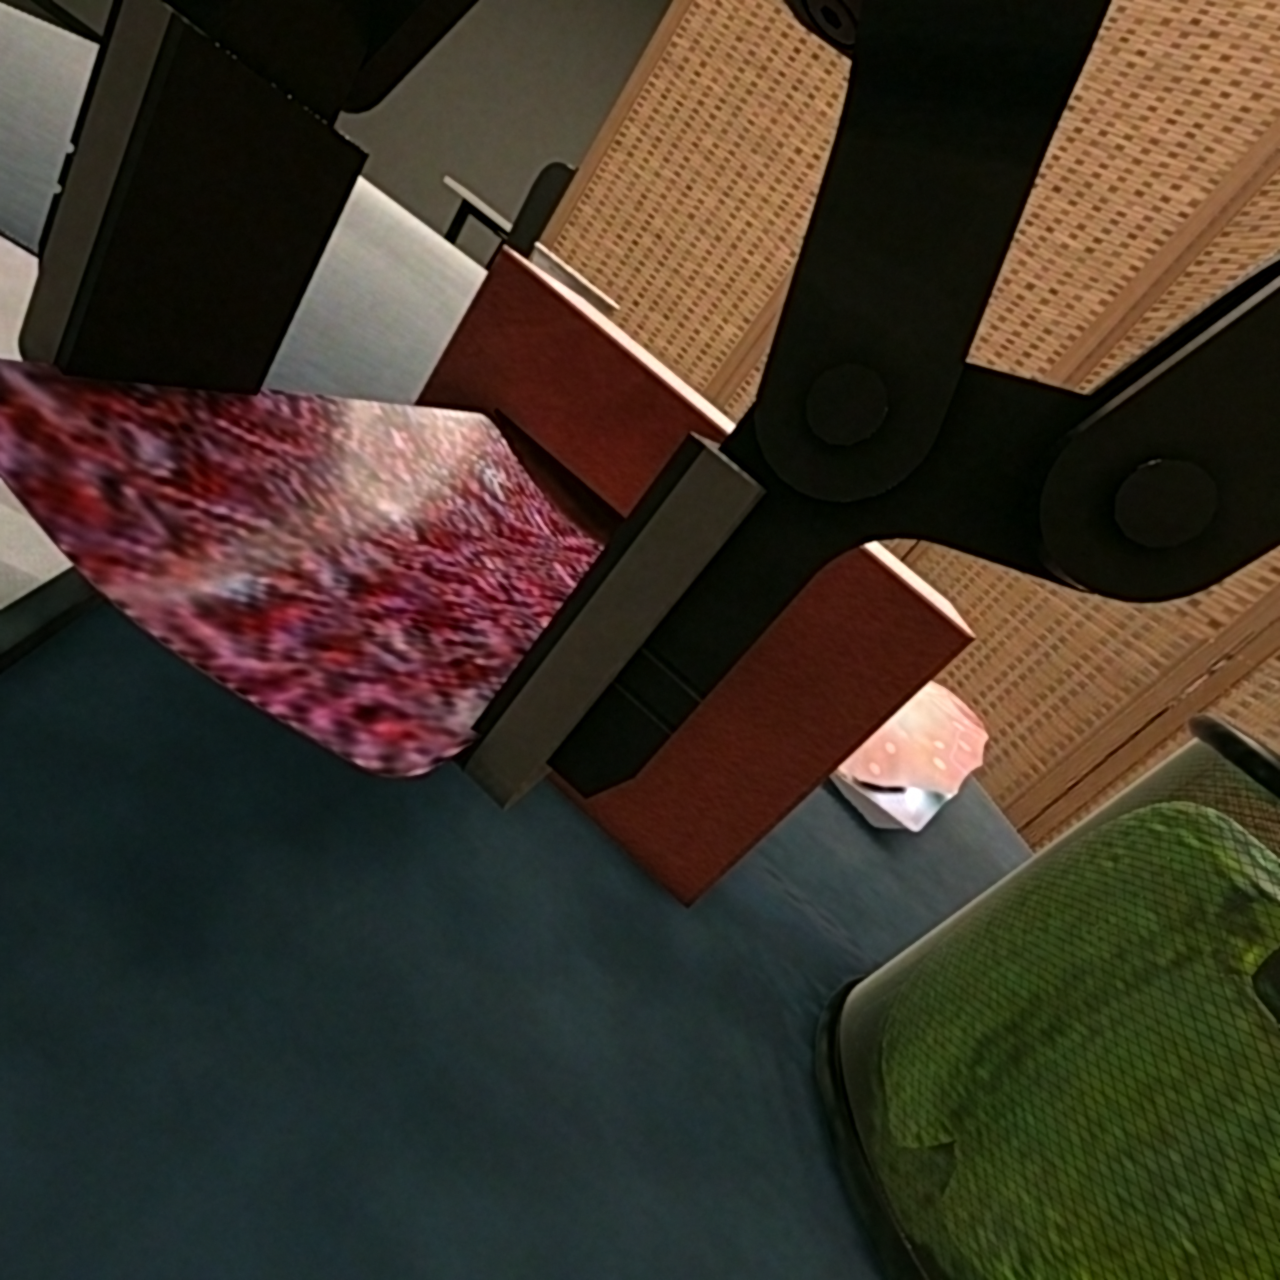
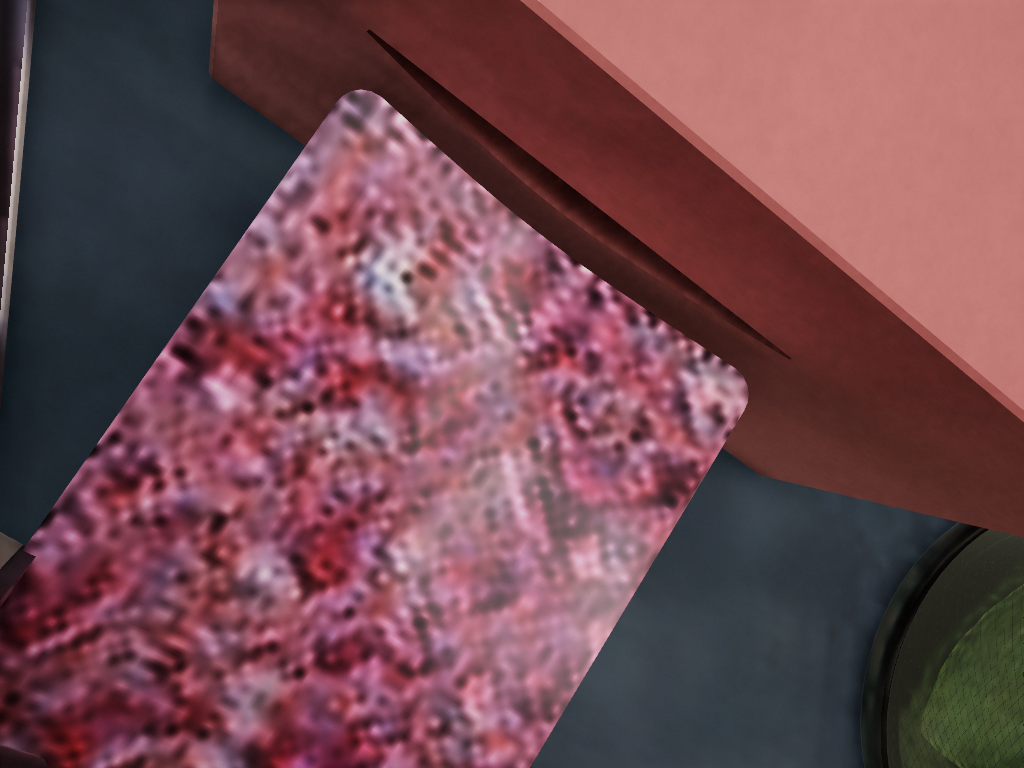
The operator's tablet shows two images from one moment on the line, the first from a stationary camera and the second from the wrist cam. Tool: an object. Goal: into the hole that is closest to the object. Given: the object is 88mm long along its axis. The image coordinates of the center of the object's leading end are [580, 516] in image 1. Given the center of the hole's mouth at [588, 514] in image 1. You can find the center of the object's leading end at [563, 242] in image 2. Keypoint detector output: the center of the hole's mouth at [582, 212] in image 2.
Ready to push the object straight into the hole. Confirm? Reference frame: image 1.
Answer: Yes. It's lined up and straight, so guide it straight in.
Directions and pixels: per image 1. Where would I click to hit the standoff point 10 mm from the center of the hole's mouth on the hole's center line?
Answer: [569, 516]
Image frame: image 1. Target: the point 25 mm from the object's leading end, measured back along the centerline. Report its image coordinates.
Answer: [519, 525]
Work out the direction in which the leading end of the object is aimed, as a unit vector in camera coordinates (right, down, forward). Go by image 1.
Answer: [0.32, -0.23, 0.92]
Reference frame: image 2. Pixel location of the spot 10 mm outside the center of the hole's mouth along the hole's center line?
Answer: [534, 287]
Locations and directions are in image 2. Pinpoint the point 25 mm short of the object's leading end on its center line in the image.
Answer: [438, 435]
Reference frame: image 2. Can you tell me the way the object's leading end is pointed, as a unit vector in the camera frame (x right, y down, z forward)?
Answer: [0.54, -0.84, 0.11]
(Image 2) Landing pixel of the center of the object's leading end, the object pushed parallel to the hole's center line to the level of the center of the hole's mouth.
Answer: [581, 213]
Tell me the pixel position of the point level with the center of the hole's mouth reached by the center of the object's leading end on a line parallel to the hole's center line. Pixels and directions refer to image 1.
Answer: [588, 515]
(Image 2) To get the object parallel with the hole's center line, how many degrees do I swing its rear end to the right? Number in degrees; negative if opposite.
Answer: +0.4
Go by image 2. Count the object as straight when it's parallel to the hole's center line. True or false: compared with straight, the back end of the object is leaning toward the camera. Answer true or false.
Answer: false
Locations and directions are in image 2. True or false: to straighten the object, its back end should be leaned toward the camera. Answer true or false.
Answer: true
